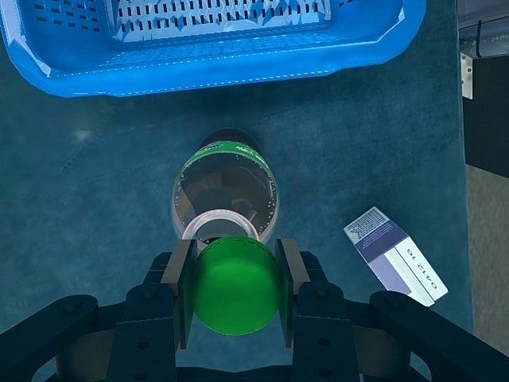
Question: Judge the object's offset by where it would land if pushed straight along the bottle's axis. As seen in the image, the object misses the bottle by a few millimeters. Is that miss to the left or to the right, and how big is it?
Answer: To the right, 6.6 mm

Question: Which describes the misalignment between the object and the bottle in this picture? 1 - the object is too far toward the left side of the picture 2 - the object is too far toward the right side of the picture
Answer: 2

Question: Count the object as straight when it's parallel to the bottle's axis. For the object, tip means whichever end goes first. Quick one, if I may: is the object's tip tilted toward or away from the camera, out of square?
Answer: Toward
